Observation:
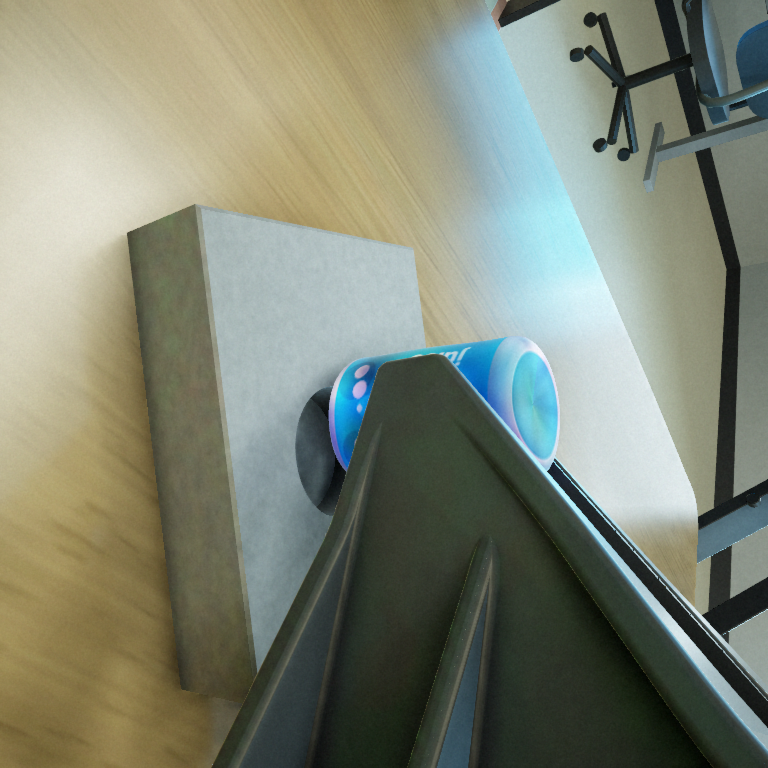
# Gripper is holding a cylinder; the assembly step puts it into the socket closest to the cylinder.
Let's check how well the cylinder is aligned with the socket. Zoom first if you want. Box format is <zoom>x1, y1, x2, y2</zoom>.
<zoom>270, 230, 620, 580</zoom>
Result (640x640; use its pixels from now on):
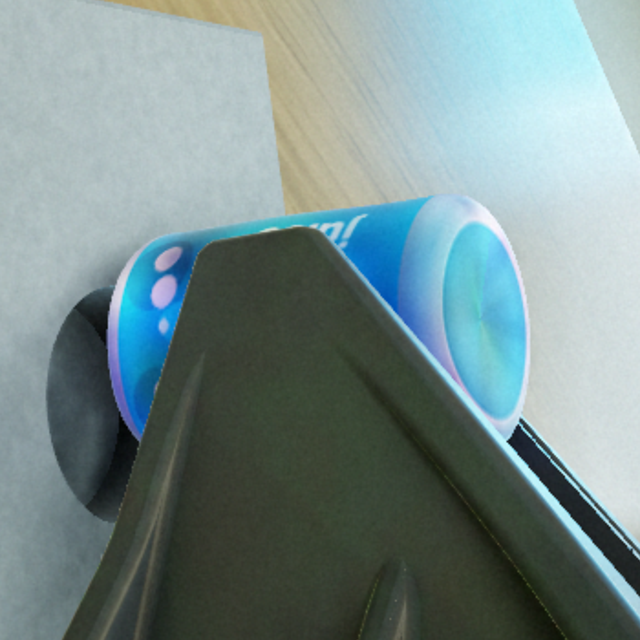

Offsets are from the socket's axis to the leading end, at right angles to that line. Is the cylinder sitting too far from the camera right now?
Yes

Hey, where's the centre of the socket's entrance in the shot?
[126, 403]

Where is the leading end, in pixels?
[162, 349]

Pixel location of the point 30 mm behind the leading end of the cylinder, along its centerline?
[437, 327]

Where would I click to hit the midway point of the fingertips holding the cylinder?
[328, 286]

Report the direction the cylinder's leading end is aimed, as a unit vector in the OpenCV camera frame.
[-0.80, 0.10, 0.59]

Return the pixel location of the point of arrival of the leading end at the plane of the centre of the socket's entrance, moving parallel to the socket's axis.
[136, 352]

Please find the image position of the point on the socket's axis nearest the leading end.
[152, 401]
